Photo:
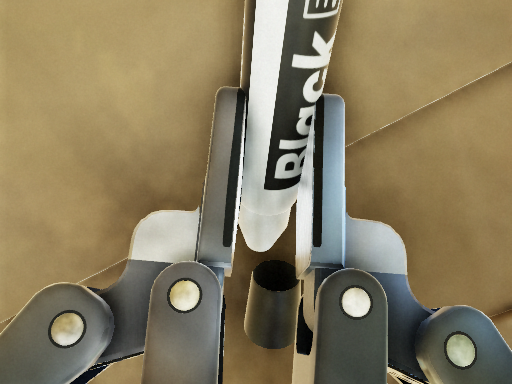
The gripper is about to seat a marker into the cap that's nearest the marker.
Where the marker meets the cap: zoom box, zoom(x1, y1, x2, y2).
zoom(90, 50, 350, 310)
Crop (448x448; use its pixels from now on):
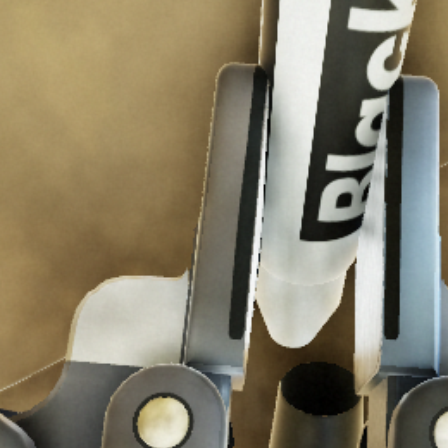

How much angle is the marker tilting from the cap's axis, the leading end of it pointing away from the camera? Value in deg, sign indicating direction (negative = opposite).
+13

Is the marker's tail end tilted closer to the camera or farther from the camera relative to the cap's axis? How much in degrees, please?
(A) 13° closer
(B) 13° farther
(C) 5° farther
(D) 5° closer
A

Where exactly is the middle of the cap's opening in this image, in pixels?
(321, 388)

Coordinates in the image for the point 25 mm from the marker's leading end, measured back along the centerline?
(307, 220)

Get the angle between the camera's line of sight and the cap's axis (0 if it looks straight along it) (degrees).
50

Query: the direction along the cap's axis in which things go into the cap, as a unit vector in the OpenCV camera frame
[-0.04, 0.87, 0.49]

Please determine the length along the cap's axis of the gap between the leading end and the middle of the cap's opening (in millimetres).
13

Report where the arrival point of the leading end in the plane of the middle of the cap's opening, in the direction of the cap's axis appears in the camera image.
(288, 386)

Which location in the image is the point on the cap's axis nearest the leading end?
(325, 331)
